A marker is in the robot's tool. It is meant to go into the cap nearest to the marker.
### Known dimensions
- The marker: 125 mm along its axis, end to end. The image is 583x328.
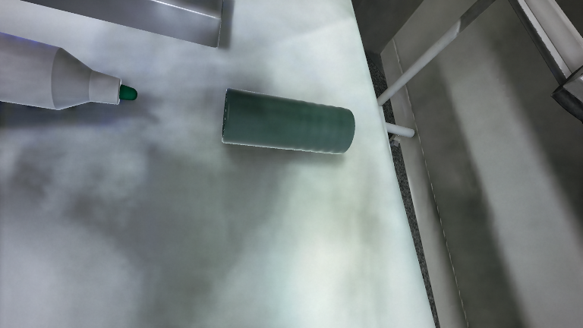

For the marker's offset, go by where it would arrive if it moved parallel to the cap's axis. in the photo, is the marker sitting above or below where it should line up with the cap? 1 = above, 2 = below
1

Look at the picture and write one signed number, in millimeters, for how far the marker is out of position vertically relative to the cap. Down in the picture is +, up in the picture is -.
-2.3 mm

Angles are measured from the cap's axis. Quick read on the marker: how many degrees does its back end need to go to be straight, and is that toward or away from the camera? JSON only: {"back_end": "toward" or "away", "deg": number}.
{"back_end": "away", "deg": 14}

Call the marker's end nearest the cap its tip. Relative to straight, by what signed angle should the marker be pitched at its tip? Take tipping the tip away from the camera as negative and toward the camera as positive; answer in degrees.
+14°

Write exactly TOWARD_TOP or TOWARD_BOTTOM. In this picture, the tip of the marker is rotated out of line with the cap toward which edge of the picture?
TOWARD_BOTTOM

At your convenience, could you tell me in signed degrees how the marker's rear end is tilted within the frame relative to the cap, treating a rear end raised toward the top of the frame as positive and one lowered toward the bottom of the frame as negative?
+4°

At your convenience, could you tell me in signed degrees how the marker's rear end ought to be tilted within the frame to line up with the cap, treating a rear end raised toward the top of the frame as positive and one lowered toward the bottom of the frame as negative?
-4°
